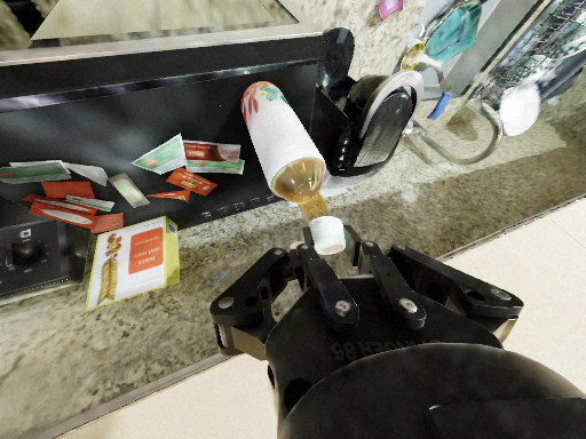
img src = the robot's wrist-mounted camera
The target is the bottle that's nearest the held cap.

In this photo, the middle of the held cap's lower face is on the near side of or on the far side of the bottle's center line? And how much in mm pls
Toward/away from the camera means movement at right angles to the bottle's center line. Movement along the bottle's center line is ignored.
Hard to tell from this view: probably between 3.0 mm to the near side and 9.0 mm to the far side. I'd look again from closer, or from another side.
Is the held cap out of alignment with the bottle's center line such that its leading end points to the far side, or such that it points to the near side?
far side
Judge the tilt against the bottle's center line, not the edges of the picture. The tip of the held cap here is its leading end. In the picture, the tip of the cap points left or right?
right
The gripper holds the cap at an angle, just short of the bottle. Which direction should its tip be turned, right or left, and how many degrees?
Left, 19 degrees
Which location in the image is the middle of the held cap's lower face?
(325,224)
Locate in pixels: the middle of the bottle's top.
(318,217)
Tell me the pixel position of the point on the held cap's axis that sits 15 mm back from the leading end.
(326,239)
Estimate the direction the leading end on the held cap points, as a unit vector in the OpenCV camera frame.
[0.02, -0.85, 0.52]
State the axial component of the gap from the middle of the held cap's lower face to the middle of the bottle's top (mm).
8.7
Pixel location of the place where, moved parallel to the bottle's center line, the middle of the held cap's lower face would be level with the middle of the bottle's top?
(321,217)
